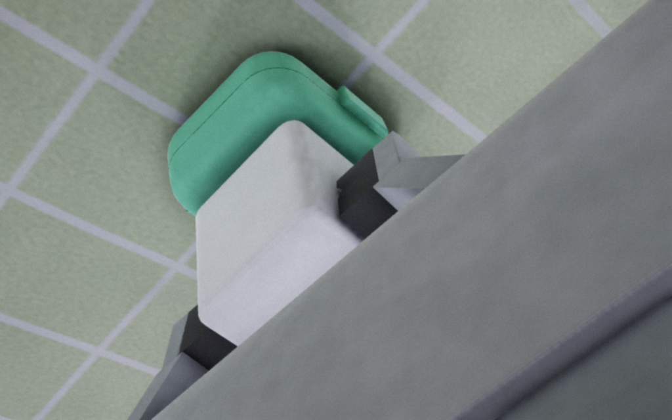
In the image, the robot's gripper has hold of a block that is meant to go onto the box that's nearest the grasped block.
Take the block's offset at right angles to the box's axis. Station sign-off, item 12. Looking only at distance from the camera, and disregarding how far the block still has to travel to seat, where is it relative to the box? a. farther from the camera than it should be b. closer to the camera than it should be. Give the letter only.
b
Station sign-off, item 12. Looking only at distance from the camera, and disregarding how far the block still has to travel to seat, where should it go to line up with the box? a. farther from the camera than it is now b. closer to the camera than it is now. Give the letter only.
a
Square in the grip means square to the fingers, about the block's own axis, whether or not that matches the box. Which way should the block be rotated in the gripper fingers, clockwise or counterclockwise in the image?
Clockwise
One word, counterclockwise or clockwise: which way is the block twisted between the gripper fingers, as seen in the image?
counterclockwise
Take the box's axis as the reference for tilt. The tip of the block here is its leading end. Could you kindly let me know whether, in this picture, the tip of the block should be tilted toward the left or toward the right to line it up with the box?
The tip should be tilted toward the left.
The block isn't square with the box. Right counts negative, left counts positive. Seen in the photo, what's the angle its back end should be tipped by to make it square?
-2°
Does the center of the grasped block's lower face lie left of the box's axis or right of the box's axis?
left
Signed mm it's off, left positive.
2 mm
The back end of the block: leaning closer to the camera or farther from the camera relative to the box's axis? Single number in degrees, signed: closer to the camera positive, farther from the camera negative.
7
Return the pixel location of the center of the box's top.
(302, 201)
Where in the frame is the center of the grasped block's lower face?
(294, 208)
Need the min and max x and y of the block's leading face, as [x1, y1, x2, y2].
[186, 111, 398, 292]
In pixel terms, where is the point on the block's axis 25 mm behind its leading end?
(305, 278)
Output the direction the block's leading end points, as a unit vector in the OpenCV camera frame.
[-0.13, -0.53, 0.84]
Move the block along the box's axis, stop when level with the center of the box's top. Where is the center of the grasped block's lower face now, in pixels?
(290, 194)
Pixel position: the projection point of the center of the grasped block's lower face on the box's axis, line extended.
(306, 215)
